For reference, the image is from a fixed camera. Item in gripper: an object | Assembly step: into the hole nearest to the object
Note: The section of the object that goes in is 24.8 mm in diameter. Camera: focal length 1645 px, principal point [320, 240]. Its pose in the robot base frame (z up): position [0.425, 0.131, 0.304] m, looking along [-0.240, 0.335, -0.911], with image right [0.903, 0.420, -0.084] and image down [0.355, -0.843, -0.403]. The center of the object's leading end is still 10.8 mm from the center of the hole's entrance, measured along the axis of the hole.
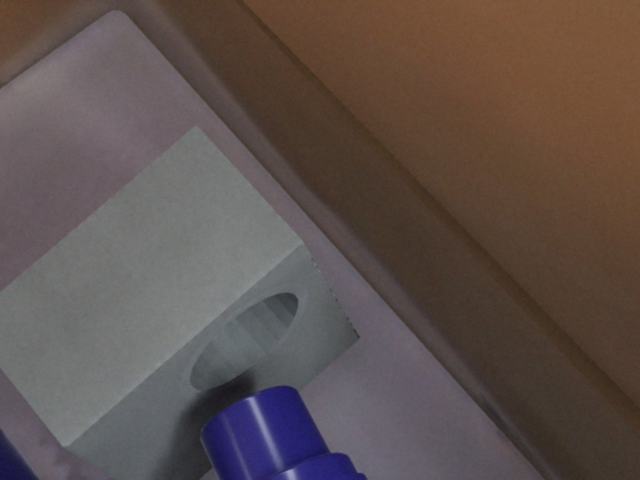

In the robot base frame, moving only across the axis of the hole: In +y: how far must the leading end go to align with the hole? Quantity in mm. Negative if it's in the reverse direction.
+8
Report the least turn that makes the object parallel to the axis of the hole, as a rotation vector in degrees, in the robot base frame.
[-2, -4, 13]
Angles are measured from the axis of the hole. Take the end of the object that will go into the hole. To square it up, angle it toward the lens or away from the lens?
Away from the lens
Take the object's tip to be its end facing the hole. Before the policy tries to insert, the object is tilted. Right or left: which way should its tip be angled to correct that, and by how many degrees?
Left, 14 degrees
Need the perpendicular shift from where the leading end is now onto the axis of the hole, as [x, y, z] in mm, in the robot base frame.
[3.9, 8.1, 6.7]
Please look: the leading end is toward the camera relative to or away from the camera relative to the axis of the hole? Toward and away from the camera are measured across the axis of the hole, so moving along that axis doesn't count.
away
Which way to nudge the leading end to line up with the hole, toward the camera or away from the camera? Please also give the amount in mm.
toward, 6 mm
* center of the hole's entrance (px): [244, 341]
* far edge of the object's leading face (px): [257, 420]
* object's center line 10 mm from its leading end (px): [266, 449]
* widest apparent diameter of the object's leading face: 109 px
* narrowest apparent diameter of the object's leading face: 27 px
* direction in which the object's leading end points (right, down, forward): [-0.44, -0.84, 0.32]
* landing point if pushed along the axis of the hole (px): [217, 376]
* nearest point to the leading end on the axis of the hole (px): [274, 376]
